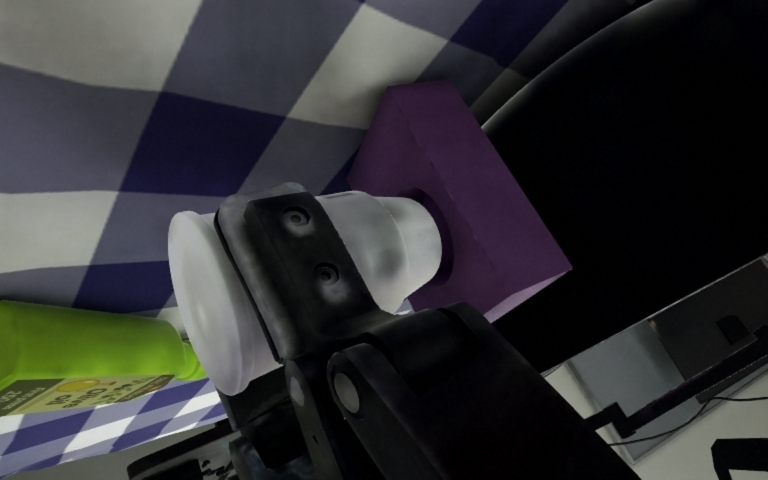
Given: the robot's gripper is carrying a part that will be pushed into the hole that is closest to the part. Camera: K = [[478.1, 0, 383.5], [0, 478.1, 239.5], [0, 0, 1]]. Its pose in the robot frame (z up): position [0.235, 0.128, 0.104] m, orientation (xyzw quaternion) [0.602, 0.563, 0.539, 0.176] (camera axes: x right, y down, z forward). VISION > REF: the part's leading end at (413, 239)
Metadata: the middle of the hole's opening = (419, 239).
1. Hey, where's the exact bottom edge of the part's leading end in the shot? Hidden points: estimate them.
(426, 280)
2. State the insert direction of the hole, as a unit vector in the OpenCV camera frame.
[0.84, -0.25, 0.48]
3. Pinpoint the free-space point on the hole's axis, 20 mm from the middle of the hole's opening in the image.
(371, 253)
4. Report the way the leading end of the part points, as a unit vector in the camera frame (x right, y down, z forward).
[0.77, -0.23, 0.60]
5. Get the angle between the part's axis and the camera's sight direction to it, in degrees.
50°
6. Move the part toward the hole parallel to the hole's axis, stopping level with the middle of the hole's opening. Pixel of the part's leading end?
(434, 233)
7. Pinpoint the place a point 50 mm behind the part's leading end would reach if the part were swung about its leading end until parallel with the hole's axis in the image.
(268, 285)
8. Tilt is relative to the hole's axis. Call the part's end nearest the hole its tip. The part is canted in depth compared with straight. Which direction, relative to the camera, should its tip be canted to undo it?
Toward the camera
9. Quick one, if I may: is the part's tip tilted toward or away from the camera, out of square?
Away
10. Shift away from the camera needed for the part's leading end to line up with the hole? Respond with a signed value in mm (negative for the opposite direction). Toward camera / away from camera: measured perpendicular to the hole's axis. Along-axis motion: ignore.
10.2
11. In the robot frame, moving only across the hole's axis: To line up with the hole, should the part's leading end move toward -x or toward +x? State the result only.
+x
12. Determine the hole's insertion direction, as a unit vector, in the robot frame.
[0.10, 0.99, 0.00]
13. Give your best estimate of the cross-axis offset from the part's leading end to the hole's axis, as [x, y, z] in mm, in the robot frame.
[9.5, -1.0, -3.7]
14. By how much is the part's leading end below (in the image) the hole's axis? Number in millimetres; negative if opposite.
-0.3
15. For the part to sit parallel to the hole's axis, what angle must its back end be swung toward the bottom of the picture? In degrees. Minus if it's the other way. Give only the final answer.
0
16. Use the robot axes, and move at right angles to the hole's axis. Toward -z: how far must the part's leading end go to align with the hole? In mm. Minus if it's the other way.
3.7
